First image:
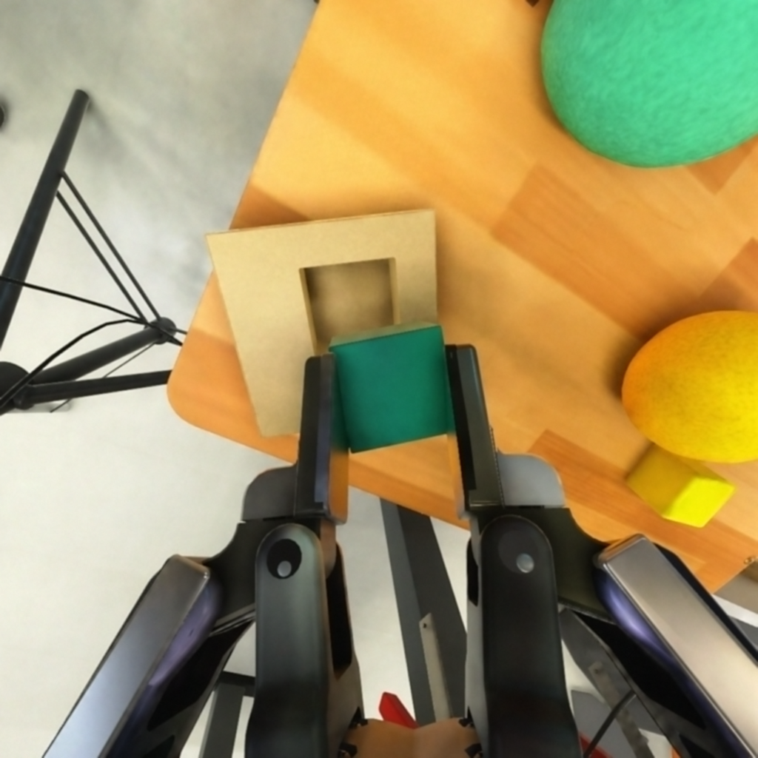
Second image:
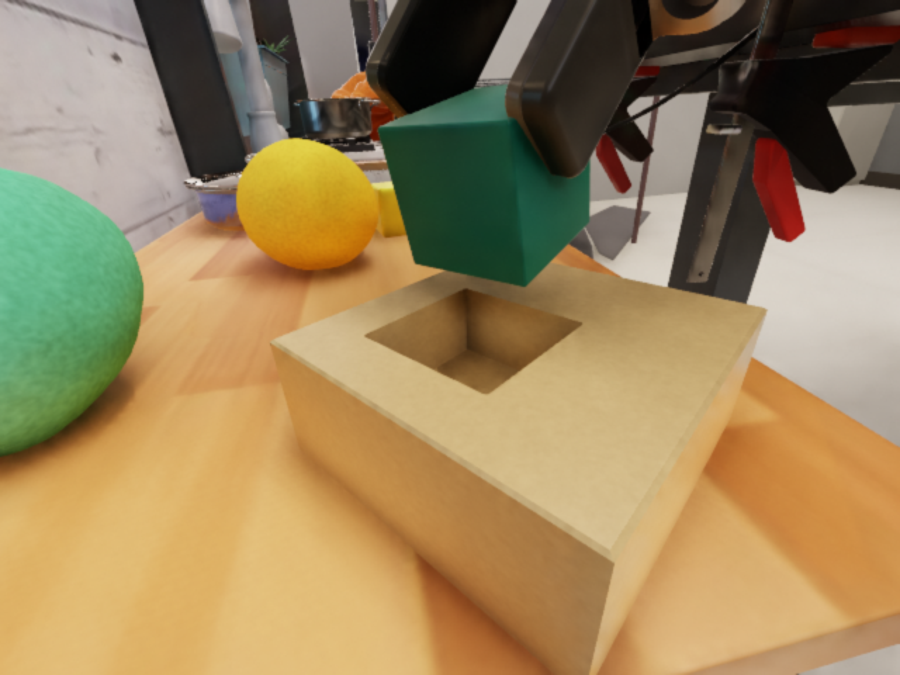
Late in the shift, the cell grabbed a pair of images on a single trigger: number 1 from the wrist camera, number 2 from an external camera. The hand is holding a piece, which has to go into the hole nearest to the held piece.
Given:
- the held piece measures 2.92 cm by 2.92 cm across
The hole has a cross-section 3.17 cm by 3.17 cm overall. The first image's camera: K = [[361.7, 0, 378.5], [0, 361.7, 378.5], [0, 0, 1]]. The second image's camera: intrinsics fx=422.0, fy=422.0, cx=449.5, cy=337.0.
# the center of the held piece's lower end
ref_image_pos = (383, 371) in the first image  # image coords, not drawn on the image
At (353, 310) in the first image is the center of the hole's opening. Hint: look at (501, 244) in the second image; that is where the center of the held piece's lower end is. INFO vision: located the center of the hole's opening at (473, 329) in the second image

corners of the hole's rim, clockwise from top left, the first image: (298, 268), (395, 256), (402, 347), (315, 359)
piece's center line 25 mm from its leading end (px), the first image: (393, 388)
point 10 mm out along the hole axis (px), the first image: (354, 317)
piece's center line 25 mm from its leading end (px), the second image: (486, 125)
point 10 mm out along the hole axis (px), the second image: (473, 282)
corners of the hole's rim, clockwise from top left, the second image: (362, 335), (465, 288), (584, 323), (486, 395)
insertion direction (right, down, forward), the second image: [0.04, 0.88, 0.48]
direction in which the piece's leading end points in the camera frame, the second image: [0.19, 0.78, 0.60]
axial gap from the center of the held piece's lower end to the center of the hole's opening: 11.8 mm
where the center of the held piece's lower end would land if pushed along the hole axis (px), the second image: (501, 292)
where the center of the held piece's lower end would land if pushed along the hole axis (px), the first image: (379, 358)
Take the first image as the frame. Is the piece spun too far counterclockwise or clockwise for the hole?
Counterclockwise
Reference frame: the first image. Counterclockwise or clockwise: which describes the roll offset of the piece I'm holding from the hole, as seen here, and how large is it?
Counterclockwise, 4°.
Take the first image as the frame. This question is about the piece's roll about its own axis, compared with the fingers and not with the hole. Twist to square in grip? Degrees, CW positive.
+5°
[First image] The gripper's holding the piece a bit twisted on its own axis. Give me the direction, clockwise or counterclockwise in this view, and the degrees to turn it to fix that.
Clockwise, 5°
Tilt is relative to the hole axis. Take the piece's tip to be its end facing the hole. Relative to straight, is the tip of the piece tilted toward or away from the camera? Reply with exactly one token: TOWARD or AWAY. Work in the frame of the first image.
AWAY
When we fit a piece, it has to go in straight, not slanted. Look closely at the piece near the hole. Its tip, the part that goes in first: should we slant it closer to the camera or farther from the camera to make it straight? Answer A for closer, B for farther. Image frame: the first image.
A
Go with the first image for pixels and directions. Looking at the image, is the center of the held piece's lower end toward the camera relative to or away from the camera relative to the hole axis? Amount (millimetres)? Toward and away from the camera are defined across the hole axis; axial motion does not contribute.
away, 19.8 mm
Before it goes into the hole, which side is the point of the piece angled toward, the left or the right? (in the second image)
It's angled toward the right.
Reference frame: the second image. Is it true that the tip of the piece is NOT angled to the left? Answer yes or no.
yes
